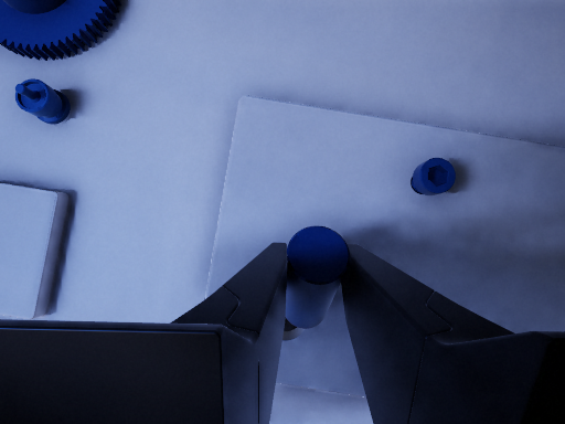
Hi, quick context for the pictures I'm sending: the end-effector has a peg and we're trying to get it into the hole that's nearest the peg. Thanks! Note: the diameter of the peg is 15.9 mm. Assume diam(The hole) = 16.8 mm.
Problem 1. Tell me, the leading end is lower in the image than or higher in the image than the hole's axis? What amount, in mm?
5.1 mm higher

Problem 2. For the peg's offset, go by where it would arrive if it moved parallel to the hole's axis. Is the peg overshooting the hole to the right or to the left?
right

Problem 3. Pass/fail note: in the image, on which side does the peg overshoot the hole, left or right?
Right

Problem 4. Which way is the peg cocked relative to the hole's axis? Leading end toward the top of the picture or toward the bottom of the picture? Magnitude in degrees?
25° down
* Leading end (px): (304, 306)
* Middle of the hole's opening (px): (285, 317)
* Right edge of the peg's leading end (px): (326, 306)
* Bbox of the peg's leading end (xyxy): [282, 285, 326, 328]
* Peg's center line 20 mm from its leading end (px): (309, 289)
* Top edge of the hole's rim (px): (285, 294)
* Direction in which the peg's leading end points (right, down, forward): [-0.02, 0.48, 0.88]
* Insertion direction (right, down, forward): [-0.01, 0.06, 1.00]

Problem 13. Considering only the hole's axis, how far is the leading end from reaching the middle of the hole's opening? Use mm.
Can't tell exactly when looking along the axis: probably 3 to 19 mm. A look from the side would settle it.
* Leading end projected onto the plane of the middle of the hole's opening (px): (303, 303)
